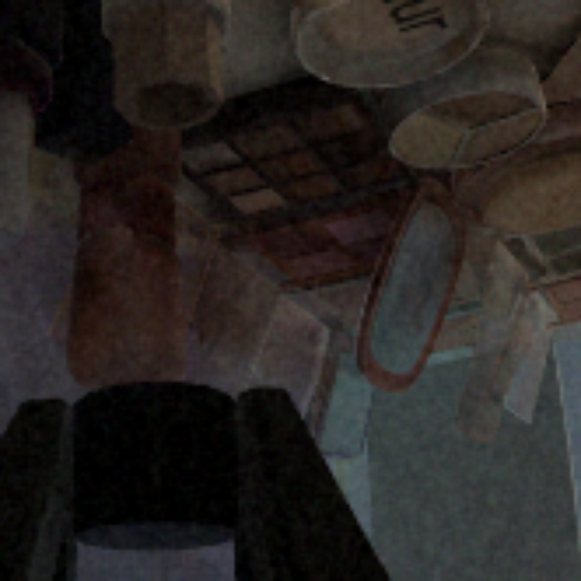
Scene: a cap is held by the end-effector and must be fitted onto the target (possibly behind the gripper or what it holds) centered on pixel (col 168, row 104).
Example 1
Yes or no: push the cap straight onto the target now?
No. Swing the cap's rear end 6° away from the camera, pivoting on its leading end. Move the cap 2.4 mm right and 2.7 mm away from the camera. Then push it straight on.
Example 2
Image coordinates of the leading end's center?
(154, 406)
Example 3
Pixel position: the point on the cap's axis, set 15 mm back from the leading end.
(155, 529)
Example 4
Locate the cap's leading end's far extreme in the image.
(155, 430)
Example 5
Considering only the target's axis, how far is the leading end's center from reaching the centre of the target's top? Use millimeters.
43.1 mm
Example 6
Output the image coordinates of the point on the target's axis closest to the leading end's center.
(175, 411)
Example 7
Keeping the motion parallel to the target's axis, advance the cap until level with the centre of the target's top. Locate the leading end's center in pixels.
(151, 94)
